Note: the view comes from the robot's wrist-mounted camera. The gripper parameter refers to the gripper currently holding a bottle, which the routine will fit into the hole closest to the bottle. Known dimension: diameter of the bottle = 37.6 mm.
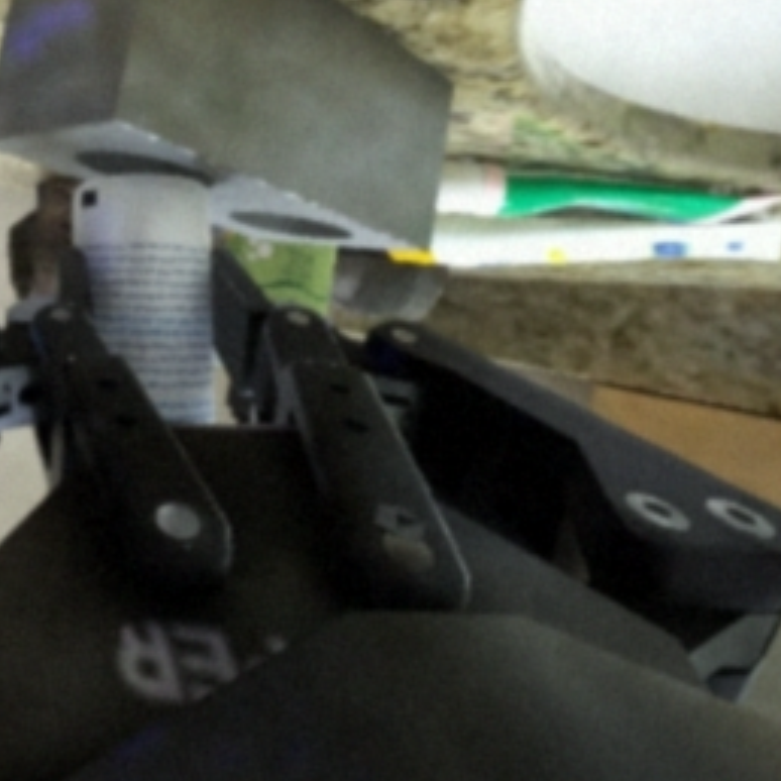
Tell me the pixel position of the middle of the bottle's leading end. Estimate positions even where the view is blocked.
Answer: (140, 185)
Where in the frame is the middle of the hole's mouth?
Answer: (143, 171)
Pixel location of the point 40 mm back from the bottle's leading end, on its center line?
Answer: (141, 329)
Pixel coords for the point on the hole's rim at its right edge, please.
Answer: (214, 185)
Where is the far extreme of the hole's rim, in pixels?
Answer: (140, 184)
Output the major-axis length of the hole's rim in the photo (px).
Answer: 142 px
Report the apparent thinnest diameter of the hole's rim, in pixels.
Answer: 29 px
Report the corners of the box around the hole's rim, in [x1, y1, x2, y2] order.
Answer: [74, 150, 214, 189]
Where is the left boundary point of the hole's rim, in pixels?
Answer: (74, 158)
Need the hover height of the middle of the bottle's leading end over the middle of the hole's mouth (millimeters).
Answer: 4.6 mm
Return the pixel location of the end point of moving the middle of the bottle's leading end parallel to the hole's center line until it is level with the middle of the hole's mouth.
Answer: (143, 169)
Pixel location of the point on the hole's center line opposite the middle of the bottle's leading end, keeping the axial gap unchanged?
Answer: (139, 186)
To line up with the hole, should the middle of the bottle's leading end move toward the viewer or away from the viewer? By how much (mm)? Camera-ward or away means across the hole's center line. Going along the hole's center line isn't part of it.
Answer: Unclear from this view: somewhere between 6.0 mm toward and 13.0 mm away. I'd look again from closer, or from another side.
